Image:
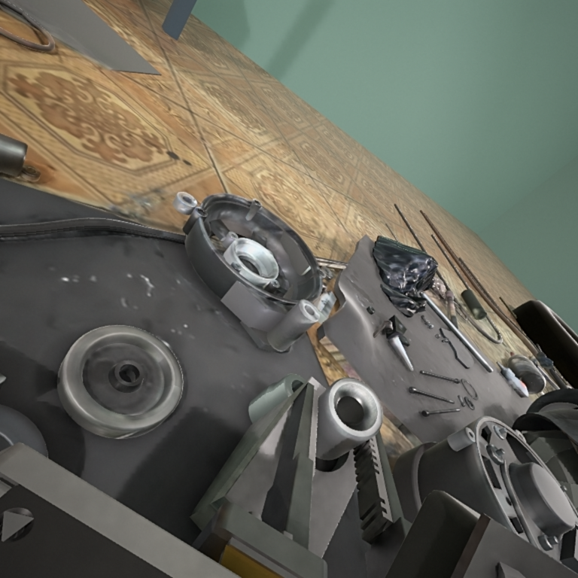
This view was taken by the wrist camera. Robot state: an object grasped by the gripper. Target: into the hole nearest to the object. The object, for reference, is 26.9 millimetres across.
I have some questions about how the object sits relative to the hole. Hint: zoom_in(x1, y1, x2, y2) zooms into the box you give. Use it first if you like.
zoom_in(250, 360, 390, 500)
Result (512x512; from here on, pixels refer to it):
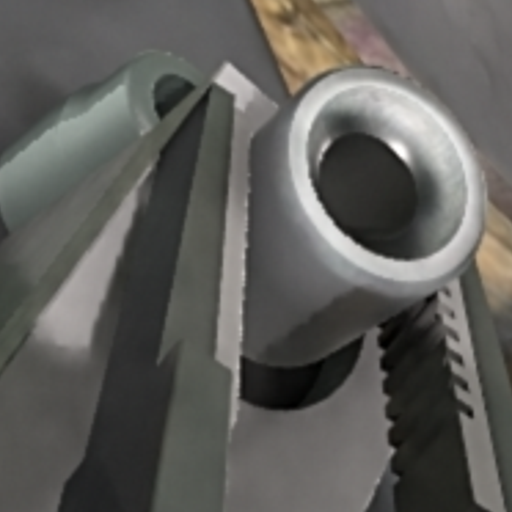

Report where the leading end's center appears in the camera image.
(272, 259)

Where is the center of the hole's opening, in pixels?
(271, 291)

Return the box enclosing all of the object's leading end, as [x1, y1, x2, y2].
[179, 162, 363, 366]

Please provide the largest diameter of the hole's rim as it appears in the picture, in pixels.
234 px

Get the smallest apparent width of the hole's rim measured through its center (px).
187 px

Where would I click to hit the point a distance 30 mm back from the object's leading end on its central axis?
(369, 183)

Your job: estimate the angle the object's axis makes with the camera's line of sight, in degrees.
29 degrees

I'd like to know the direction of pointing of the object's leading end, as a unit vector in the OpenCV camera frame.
[-0.31, 0.60, 0.74]

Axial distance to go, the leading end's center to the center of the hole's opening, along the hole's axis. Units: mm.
1.4 mm

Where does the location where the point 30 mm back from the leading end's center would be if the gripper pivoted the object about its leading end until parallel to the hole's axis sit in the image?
(383, 193)

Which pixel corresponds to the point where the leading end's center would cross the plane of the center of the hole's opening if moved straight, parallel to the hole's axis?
(268, 262)

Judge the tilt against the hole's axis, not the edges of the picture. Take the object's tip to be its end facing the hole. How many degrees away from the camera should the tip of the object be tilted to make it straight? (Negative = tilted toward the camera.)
-2°

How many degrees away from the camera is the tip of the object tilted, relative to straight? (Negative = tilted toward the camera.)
2°

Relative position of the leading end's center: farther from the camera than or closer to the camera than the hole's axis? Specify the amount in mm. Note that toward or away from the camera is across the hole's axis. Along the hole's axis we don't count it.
Farther, 1.7 mm

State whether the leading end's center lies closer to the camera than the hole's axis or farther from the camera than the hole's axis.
Farther

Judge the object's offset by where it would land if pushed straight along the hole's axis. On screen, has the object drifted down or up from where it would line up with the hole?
Up

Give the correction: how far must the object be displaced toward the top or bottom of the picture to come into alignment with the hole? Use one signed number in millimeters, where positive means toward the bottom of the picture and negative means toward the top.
+3.4 mm

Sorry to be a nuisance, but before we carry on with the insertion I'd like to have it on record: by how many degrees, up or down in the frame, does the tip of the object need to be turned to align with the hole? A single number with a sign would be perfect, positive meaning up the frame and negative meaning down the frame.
+3°

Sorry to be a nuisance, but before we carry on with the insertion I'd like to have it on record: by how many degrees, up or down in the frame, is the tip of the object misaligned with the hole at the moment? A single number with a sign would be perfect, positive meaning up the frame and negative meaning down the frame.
-3°
